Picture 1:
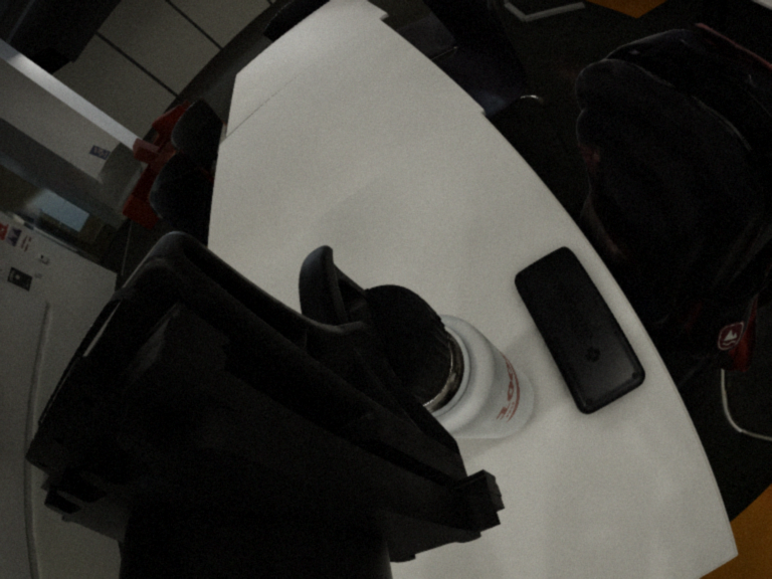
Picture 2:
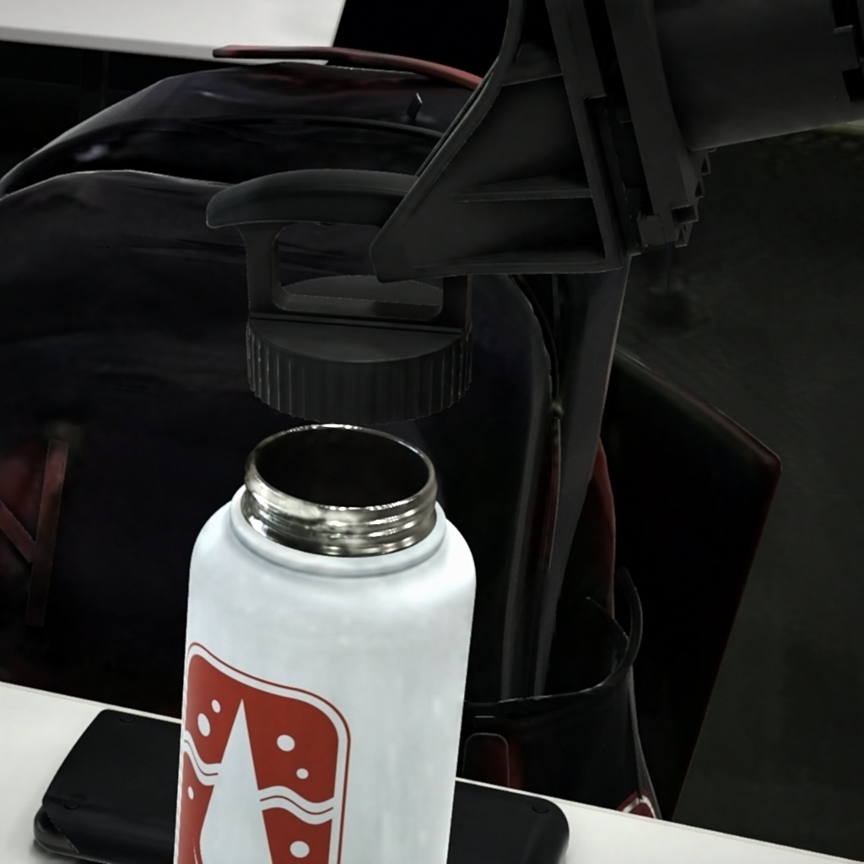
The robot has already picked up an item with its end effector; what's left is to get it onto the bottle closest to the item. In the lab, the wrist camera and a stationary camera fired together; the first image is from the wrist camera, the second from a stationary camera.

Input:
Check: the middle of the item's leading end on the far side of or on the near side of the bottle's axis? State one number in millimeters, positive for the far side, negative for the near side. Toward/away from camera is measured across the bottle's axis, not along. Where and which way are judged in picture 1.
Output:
-4.0
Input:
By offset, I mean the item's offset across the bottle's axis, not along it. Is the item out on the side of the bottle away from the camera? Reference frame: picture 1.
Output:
No
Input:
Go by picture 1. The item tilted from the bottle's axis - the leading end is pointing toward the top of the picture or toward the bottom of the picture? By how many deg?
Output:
down, 3.7 deg
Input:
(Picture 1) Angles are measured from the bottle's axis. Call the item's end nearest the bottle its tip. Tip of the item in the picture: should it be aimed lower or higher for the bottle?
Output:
higher
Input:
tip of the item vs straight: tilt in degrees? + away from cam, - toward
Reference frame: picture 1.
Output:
-2.8°
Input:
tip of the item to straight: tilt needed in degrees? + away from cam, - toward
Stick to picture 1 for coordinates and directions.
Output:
+2.8°
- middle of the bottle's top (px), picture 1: (410, 364)
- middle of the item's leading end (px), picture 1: (393, 355)
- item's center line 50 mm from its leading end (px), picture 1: (337, 323)
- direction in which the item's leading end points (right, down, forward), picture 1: [0.52, 0.43, 0.74]
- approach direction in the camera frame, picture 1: [0.51, 0.37, 0.78]
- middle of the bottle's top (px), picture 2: (342, 465)
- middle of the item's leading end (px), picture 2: (359, 379)
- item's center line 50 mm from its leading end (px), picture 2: (359, 228)
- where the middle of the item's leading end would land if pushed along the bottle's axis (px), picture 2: (352, 462)
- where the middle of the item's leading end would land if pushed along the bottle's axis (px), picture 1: (415, 365)
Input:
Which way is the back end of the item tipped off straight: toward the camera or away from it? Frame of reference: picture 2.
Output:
The back end is tipped away from the camera.
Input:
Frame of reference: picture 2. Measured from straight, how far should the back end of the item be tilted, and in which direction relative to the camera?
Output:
1.7°, toward the camera
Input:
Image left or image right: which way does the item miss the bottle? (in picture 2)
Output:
Image right
